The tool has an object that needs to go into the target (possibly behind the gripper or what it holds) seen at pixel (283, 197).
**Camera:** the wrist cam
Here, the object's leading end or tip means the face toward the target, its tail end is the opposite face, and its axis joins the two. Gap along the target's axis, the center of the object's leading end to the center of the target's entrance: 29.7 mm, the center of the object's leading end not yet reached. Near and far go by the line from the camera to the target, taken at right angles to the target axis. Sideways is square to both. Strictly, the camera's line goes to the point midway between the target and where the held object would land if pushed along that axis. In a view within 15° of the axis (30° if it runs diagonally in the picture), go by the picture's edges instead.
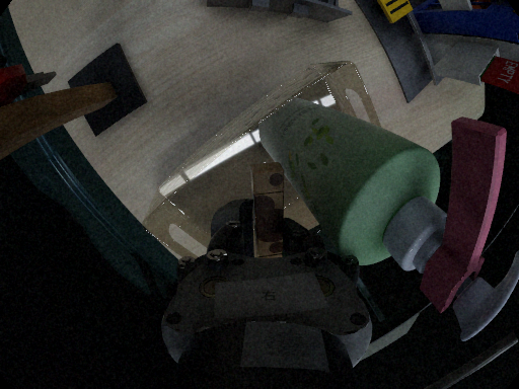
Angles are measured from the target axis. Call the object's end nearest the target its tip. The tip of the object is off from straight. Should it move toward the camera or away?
toward

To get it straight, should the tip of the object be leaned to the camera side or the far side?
Lean it 2° to the camera side.

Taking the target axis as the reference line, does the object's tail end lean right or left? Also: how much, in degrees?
Left, 3 degrees

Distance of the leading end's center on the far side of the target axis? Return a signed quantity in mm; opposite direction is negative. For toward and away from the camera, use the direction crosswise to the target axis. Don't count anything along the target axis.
-12.7

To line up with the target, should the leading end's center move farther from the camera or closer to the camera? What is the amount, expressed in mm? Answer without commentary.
Farther, 12.7 mm

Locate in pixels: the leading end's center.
[266, 215]

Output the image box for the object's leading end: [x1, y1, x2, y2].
[249, 161, 279, 256]

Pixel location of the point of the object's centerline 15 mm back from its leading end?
[269, 226]

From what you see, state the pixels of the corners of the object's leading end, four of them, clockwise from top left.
[249, 163], [279, 161], [278, 252], [256, 256]

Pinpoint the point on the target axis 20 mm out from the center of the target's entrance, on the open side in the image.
[289, 208]

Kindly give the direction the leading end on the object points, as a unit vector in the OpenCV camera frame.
[-0.15, -0.50, 0.86]

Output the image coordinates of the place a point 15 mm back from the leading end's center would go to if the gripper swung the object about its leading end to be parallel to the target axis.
[270, 226]

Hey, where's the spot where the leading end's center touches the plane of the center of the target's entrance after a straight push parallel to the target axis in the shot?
[258, 197]
